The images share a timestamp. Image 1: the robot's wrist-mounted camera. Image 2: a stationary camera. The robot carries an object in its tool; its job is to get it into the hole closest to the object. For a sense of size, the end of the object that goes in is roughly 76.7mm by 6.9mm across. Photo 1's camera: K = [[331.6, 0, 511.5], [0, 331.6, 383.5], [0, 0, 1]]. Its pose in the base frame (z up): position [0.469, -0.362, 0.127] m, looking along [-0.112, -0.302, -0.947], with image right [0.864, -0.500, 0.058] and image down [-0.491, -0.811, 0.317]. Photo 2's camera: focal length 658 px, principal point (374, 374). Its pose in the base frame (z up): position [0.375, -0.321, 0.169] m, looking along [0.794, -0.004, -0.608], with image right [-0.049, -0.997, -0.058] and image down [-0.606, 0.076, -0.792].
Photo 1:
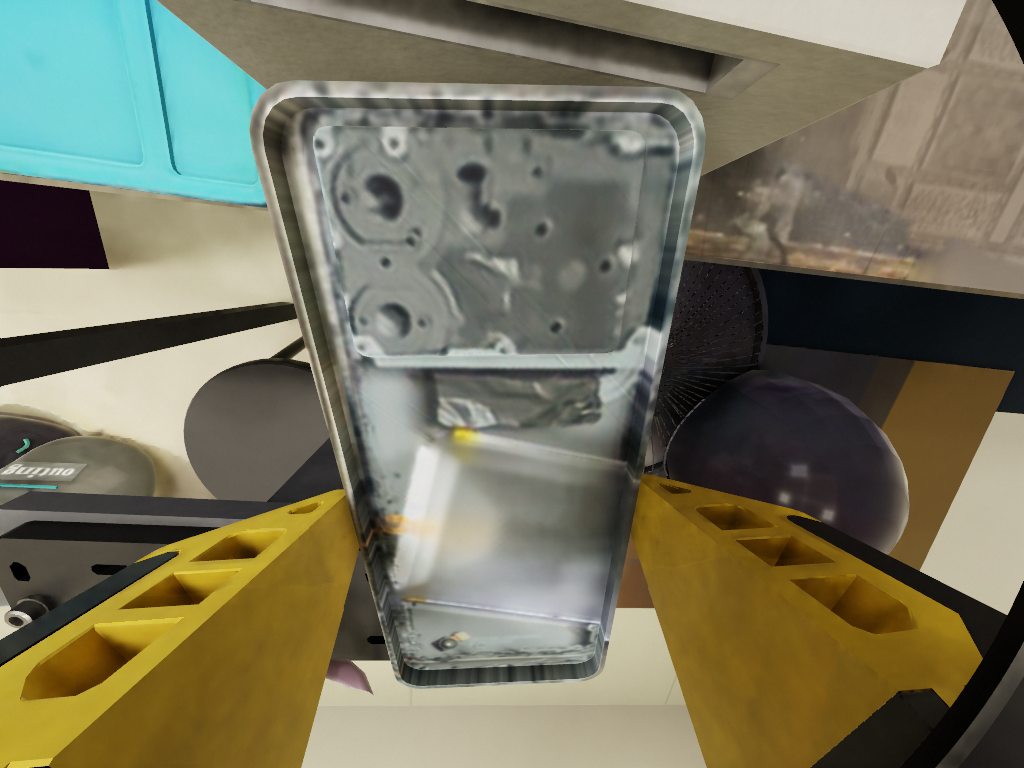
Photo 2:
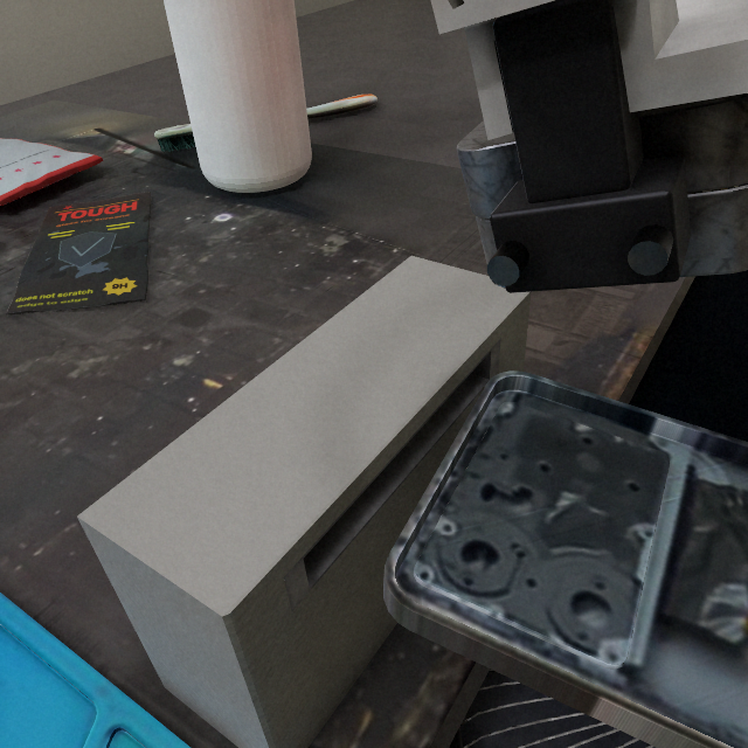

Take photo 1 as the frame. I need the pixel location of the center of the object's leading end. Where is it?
(485, 91)
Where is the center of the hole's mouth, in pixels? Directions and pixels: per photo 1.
(492, 29)
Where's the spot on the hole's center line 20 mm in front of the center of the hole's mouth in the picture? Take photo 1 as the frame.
(479, 171)
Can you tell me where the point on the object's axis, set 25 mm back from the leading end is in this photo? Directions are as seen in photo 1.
(489, 251)
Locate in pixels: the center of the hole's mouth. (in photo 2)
(413, 453)
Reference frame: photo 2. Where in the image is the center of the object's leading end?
(443, 466)
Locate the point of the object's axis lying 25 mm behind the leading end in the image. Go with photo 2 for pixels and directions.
(549, 506)
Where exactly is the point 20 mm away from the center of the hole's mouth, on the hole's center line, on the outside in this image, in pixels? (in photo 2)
(489, 486)
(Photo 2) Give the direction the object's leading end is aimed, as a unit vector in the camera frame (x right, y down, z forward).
[-0.89, -0.31, 0.33]
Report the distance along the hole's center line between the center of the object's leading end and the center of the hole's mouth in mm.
8.4 mm
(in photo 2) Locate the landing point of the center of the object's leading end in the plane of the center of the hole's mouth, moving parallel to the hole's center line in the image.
(412, 453)
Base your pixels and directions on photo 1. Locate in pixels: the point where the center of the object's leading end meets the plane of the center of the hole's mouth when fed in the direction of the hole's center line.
(490, 28)
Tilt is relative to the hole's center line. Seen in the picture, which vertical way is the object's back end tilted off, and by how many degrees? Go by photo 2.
Up, 2.5°
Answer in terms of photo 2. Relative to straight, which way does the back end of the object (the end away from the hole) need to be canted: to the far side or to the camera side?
Camera side
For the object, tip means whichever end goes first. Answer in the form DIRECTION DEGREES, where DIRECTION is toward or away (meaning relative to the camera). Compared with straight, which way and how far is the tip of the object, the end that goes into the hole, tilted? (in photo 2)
toward 9.3
